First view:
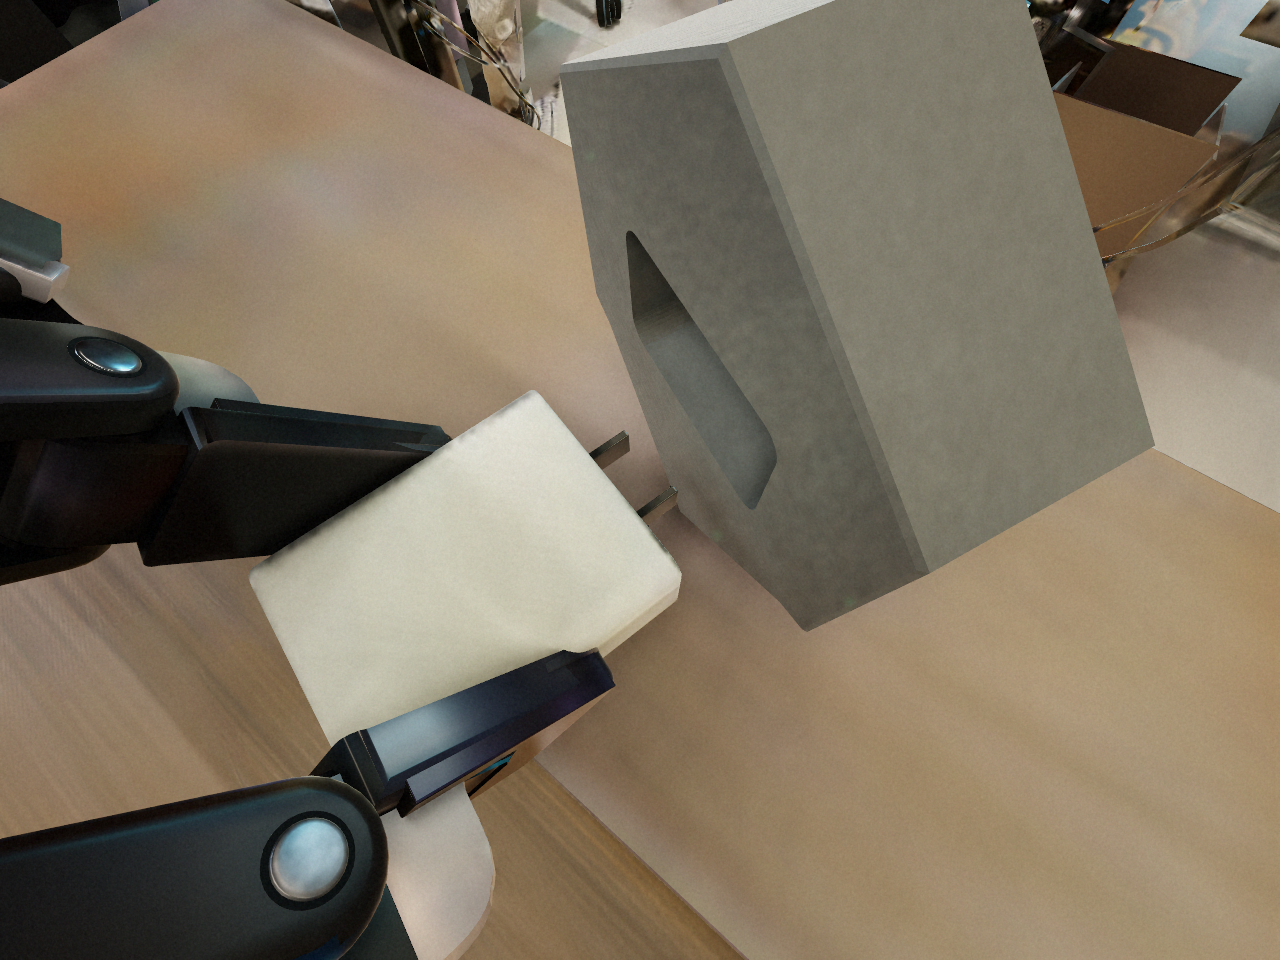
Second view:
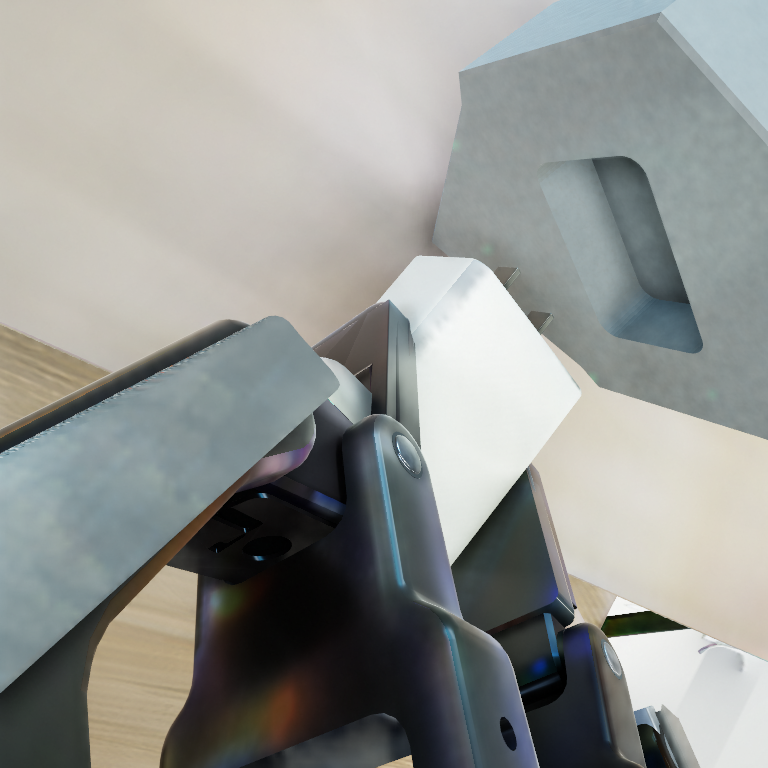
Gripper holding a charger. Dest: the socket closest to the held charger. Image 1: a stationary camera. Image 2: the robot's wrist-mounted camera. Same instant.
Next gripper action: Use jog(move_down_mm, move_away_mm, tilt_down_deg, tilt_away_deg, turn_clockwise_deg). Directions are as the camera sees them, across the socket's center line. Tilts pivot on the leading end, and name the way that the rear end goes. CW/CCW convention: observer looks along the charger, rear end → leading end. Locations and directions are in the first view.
jog(-9.8, -14.6, -9, 6, 1)
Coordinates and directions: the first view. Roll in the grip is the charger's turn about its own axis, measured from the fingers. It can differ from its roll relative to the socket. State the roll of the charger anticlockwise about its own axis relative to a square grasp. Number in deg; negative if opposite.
-2
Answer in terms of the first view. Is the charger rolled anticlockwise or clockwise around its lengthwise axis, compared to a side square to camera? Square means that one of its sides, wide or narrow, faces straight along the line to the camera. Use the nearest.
anticlockwise
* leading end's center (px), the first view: [650, 466]
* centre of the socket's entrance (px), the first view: [691, 376]
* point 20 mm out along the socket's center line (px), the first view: [563, 436]
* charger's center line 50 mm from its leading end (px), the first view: [382, 658]
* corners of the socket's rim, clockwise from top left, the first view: [624, 218], [782, 450], [751, 517], [633, 328]
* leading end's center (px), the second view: [526, 291]
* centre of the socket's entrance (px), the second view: [619, 259]
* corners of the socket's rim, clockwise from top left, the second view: [530, 163], [639, 154], [708, 357], [603, 334]
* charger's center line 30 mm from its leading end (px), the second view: [433, 409]
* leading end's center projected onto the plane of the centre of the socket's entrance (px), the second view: [556, 265]
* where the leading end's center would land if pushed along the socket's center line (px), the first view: [695, 444]
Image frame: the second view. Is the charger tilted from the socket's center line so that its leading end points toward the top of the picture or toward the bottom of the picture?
up
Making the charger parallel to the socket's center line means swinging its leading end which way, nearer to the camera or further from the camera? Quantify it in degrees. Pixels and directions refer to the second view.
further, 4°
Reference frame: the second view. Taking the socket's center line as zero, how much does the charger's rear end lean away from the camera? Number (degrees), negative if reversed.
4
